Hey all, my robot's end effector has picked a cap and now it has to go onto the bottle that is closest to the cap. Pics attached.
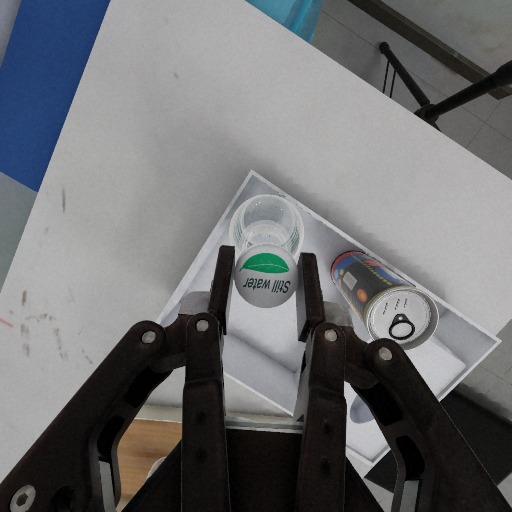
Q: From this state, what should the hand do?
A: Swing the cap's rear end 3° left and 9° down in the image, pivoting on its leading end. Move the cap 0.7 mm left and 9.6 mm up in the image. Then push it straight on.
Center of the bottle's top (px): (264, 252)
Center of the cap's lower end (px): (265, 272)
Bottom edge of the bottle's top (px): (264, 275)
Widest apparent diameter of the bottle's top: 47 px
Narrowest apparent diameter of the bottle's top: 45 px
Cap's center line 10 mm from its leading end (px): (266, 275)
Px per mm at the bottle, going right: 1.8
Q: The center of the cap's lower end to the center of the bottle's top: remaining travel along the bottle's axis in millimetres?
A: Can't tell exactly from nearly end-on: probably 0 to 12 mm. A look from the side would help.
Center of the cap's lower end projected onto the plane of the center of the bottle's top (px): (265, 269)
